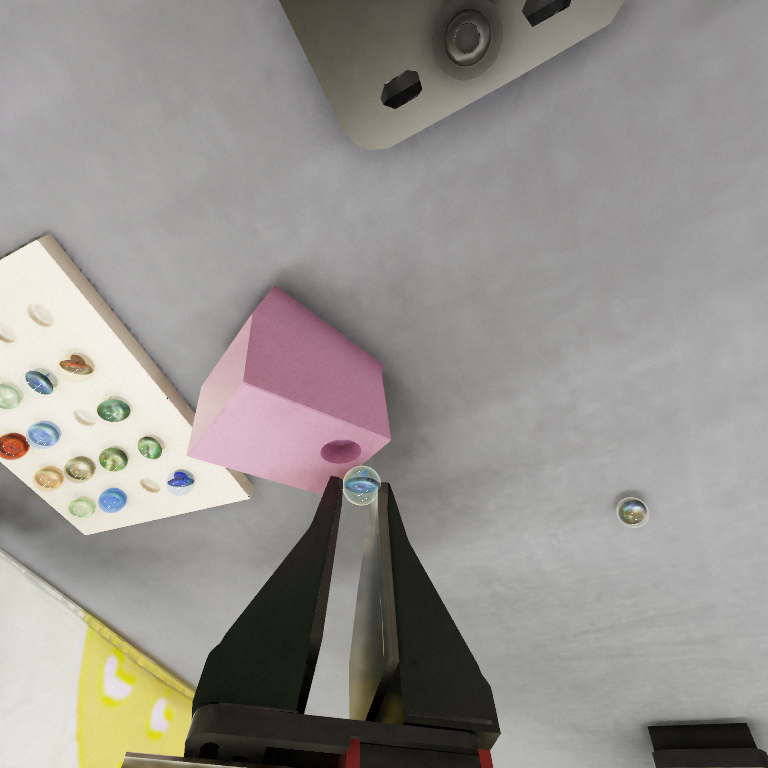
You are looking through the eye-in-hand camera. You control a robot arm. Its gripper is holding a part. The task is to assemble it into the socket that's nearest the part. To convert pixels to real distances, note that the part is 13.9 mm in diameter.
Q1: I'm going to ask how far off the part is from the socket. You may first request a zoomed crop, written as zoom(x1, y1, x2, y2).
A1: zoom(310, 420, 430, 540)
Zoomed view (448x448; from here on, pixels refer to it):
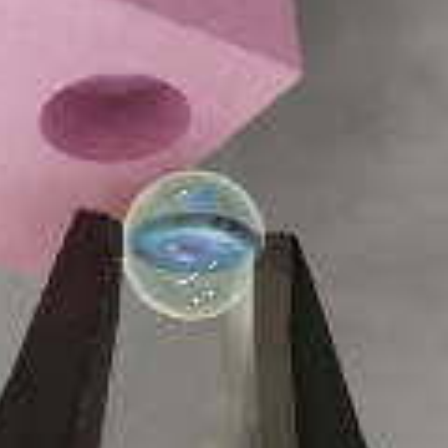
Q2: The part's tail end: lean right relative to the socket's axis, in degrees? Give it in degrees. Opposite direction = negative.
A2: -6
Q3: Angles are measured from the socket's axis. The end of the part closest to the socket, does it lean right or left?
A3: It leans right.
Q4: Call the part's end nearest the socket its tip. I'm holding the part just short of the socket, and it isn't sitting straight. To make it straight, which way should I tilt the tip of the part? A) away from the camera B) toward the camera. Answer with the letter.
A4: A
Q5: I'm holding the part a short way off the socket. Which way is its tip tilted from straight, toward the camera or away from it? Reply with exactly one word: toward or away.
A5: toward
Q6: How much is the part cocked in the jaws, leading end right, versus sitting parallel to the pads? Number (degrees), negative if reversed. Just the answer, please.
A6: -5
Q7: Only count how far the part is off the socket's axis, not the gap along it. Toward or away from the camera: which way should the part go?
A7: Toward the camera
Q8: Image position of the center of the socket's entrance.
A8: (116, 119)
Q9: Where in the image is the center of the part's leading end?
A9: (194, 180)
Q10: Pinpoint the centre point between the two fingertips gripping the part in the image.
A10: (168, 322)
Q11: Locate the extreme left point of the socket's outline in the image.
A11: (39, 125)
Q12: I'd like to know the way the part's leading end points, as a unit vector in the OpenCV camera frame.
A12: [-0.01, -0.77, 0.63]
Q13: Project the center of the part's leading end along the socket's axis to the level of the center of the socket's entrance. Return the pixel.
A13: (193, 166)
